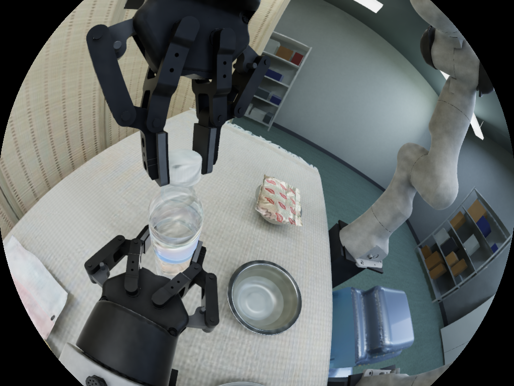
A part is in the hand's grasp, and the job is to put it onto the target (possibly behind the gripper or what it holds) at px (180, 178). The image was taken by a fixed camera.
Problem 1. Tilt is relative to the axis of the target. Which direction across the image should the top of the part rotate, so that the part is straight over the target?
Right
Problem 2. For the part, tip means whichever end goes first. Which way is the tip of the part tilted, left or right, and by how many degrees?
Right, 8 degrees
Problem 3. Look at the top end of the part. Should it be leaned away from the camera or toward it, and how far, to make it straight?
Toward the camera, 7 degrees
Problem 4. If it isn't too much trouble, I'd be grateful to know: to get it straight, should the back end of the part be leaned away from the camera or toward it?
Toward
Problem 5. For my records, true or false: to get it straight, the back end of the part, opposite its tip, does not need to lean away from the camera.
True
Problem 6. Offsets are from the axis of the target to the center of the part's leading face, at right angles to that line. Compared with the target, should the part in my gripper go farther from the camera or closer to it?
It should go farther from the camera.
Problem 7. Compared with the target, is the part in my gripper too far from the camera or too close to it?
It's too close to the camera.
